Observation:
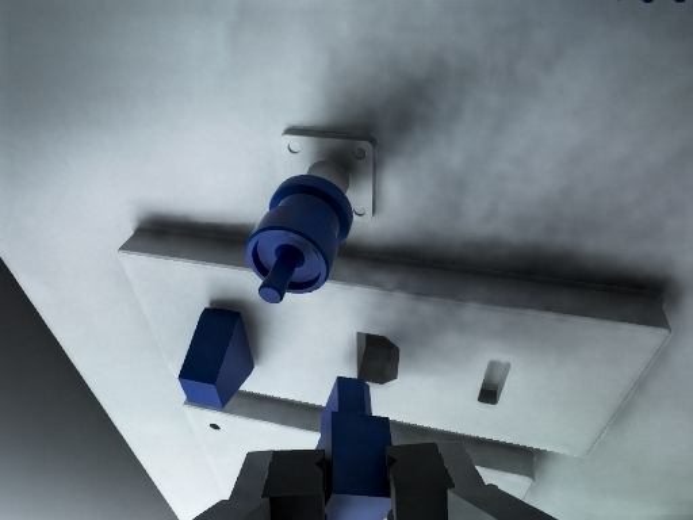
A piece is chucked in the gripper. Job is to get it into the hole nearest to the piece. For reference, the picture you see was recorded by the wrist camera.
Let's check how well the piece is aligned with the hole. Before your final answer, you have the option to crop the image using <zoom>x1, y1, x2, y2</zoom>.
<zoom>170, 220, 470, 520</zoom>
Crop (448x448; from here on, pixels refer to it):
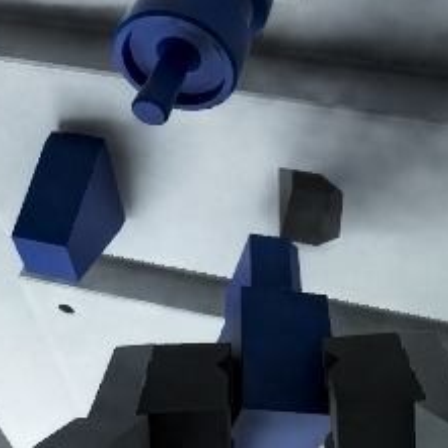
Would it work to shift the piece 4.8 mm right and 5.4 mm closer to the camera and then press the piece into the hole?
Not yet. Swing the piece's tail end 15.0° left and 3.5° farther from the camera, pivoting on its leading end. Then make that move, and slide it straight in.
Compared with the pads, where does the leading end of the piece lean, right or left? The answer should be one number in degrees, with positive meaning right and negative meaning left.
0.0
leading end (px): [261, 268]
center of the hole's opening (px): [307, 209]
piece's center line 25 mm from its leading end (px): [269, 439]
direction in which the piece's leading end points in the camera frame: [-0.04, -0.63, 0.78]
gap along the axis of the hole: 9.1 mm
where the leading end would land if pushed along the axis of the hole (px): [274, 221]
